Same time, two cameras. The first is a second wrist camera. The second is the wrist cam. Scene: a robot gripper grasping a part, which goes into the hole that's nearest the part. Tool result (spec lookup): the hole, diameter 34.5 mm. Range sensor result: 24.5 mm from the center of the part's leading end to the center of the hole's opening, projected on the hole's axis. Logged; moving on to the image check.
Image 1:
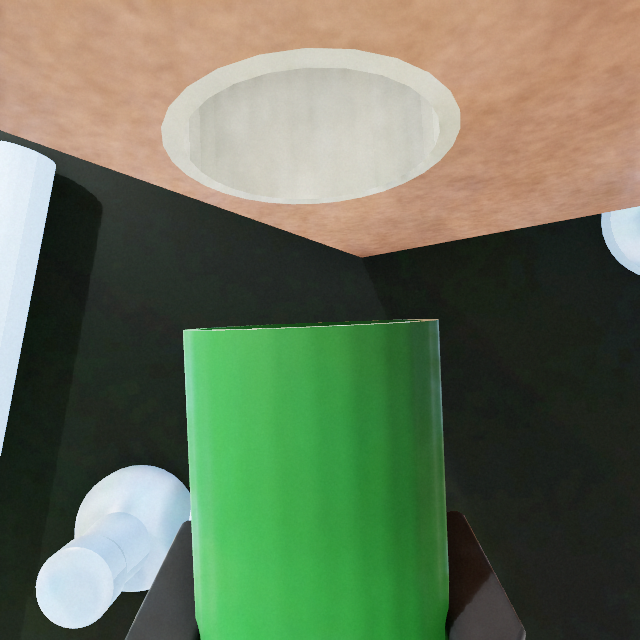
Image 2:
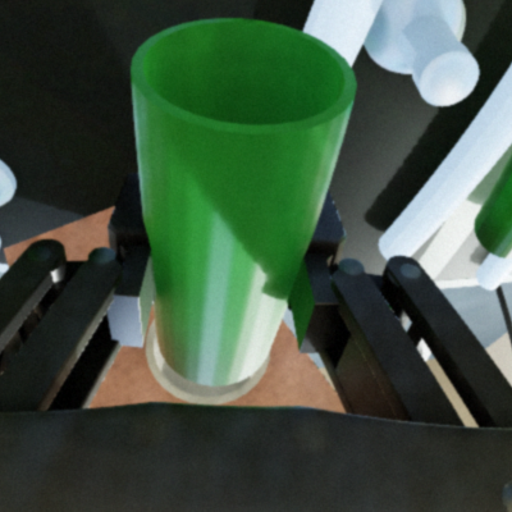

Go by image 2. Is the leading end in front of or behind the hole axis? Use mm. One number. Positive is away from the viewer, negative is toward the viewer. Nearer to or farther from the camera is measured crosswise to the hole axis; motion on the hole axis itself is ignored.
-5

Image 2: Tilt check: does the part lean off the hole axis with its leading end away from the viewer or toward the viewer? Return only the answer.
Toward

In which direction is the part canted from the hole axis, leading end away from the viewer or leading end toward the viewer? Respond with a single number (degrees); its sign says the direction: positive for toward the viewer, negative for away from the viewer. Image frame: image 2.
+4.1

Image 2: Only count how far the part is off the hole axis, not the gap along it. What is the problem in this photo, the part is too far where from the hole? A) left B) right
B

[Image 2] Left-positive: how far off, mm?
-1 mm

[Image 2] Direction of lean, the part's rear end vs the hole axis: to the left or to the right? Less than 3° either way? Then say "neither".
neither

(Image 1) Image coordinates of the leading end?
x=311, y=324

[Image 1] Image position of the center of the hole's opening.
x=312, y=153

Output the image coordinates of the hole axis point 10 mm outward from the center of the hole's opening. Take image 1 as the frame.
x=316, y=222

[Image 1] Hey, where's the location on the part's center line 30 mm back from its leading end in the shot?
x=321, y=564

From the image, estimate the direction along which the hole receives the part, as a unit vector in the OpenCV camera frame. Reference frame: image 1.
[-0.05, -1.00, 0.07]

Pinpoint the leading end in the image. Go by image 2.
x=214, y=332

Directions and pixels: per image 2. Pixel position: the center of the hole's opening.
x=208, y=345

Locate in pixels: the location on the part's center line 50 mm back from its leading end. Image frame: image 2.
x=230, y=208

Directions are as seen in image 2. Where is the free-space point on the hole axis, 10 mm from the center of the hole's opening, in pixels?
x=209, y=334

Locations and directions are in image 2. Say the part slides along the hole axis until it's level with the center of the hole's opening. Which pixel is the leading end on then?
x=211, y=360

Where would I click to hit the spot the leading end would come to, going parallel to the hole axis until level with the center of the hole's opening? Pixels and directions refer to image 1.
x=301, y=134

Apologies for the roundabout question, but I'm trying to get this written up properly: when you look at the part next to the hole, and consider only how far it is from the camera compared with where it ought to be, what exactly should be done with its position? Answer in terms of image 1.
Move it farther from the camera

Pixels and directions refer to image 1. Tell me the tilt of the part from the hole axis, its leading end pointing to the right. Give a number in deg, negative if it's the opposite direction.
+0.7

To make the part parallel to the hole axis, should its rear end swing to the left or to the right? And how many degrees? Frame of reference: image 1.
Right, 0.7°
